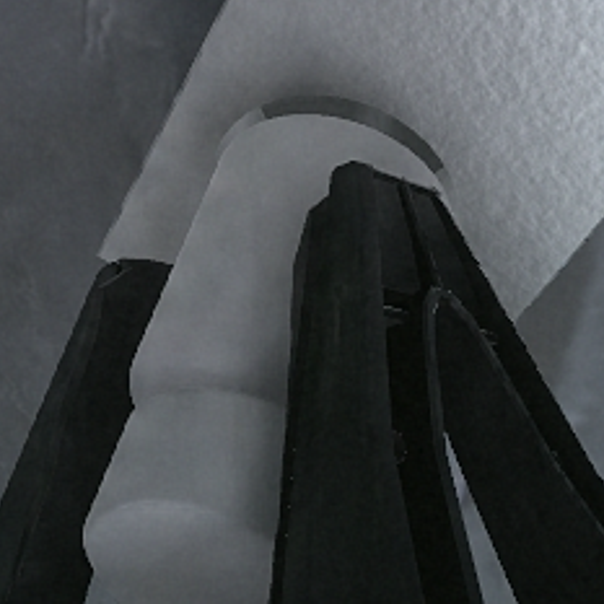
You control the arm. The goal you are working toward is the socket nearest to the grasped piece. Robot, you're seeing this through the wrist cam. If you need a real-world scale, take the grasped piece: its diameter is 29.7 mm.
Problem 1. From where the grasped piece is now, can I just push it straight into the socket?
No. Swing the grasped piece's back end 8 degrees to the near side, pivoting on its leading end. Move the grasped piece 2.9 mm to the far side. Then push it straight in.
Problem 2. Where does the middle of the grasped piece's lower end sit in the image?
(334,195)
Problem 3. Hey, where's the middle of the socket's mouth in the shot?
(330,202)
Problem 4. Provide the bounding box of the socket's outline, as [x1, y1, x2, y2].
[210, 95, 458, 300]
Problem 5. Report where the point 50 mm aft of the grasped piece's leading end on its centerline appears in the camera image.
(215,583)
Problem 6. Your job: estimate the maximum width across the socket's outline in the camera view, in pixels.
255 px
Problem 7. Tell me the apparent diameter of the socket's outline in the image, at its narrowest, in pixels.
197 px
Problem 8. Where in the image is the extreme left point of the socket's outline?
(212,162)
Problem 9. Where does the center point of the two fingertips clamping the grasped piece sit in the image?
(260,249)
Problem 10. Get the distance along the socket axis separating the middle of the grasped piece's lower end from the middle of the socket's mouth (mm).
2.0 mm
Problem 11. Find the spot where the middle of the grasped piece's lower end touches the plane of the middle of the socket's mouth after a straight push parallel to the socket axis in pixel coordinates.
(337,185)
